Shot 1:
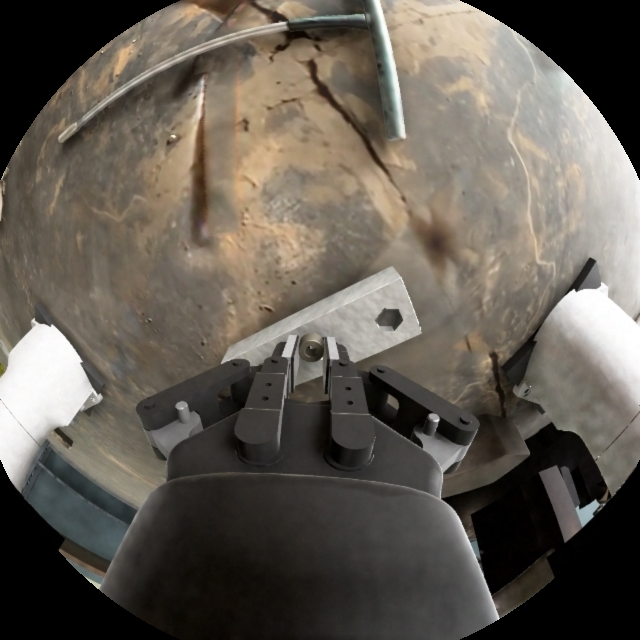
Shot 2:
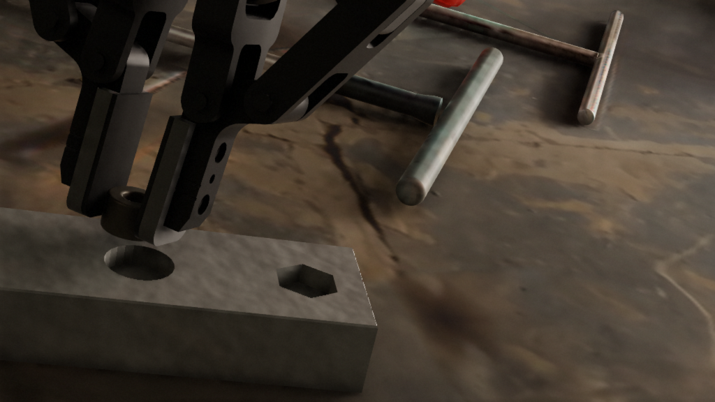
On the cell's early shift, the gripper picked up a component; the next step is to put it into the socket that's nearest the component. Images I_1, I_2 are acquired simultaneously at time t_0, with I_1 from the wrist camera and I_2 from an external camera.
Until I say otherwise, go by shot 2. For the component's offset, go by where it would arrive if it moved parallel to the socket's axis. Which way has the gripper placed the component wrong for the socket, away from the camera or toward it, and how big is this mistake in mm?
Away from the camera, 11 mm.

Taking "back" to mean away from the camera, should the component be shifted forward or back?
forward

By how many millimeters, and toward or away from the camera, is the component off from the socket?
11 mm away from the camera.

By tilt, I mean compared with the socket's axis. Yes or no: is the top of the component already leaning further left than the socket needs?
no

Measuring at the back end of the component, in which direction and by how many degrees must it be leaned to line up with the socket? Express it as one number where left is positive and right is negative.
+3.9°

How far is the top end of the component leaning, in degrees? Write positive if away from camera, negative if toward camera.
+5.2°

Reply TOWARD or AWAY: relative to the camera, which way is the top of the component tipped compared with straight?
AWAY

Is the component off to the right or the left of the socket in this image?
The left

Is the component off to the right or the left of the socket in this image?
The left

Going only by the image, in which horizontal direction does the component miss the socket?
Leftward
